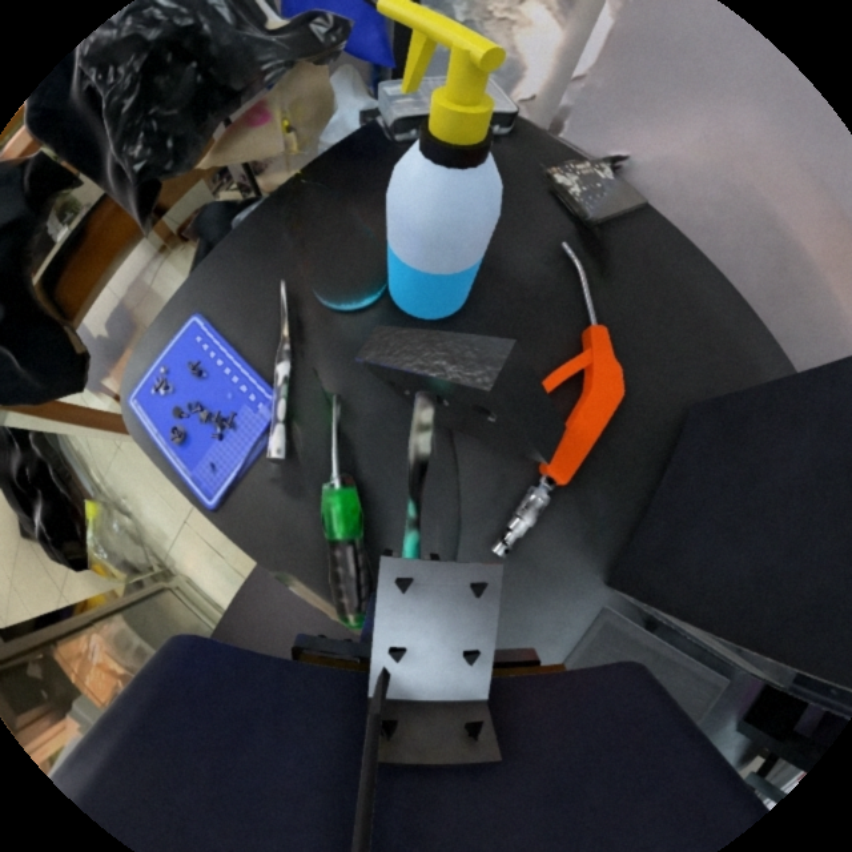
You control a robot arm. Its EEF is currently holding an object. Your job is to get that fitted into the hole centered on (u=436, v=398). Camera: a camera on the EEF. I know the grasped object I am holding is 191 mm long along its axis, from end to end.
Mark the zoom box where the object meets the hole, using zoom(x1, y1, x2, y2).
zoom(360, 350, 500, 490)
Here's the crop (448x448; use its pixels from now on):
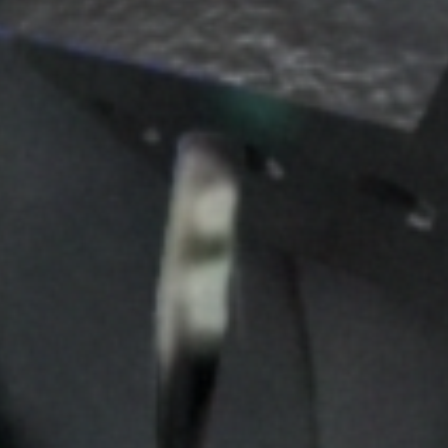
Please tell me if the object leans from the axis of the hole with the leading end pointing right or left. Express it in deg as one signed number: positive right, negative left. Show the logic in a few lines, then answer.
Leading end at [212, 140]
30 mm back along its center line: [189, 316]
If it were straight, that would be at [123, 294]
The difference has a component of 67.2 px right
At about 6.08 px/mm, that's 67.2 / 6.08 = 11.1 mm
Its back end leans asin(11.1 / 30) = 22° that way, so its leading end points left
So: -22
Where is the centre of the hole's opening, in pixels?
[244, 155]
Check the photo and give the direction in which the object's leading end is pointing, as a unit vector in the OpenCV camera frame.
[0.13, -0.97, 0.19]
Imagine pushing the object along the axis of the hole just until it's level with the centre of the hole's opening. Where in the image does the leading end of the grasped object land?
[224, 119]
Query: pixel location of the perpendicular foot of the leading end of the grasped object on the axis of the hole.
[233, 175]
